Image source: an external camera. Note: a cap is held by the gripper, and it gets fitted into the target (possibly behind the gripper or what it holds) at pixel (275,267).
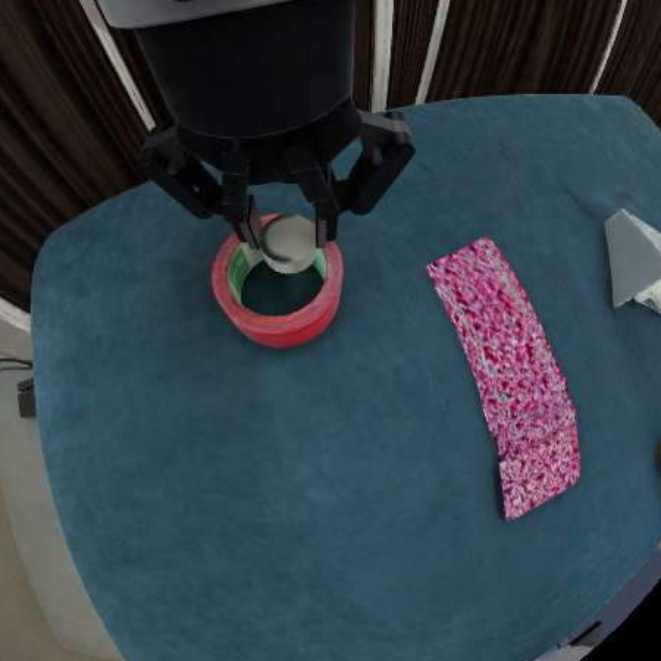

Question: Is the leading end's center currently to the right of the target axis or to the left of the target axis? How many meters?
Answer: 0.013 m right

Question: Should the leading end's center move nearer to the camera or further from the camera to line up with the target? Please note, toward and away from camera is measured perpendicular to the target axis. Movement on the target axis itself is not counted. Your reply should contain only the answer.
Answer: nearer

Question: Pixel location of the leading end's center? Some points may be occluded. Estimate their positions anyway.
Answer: (290, 249)

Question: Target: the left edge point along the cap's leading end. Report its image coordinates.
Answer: (263, 255)

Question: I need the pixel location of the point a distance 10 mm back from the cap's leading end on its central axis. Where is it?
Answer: (288, 242)

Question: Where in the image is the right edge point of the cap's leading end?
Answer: (316, 243)

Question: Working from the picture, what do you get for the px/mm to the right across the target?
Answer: 1.3

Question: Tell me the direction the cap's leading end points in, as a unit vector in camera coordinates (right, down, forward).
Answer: [0.10, 0.40, 0.91]

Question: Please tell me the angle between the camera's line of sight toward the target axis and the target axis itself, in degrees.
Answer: 27.4

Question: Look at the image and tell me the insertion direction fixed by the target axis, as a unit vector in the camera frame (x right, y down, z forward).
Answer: [0.09, 0.38, 0.92]

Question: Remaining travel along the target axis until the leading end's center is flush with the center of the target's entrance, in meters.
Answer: 0.005 m

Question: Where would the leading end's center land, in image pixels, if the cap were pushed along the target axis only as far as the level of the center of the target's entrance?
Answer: (290, 252)

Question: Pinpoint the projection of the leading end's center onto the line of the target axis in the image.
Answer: (274, 264)

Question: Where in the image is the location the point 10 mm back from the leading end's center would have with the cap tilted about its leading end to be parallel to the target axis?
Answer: (288, 242)
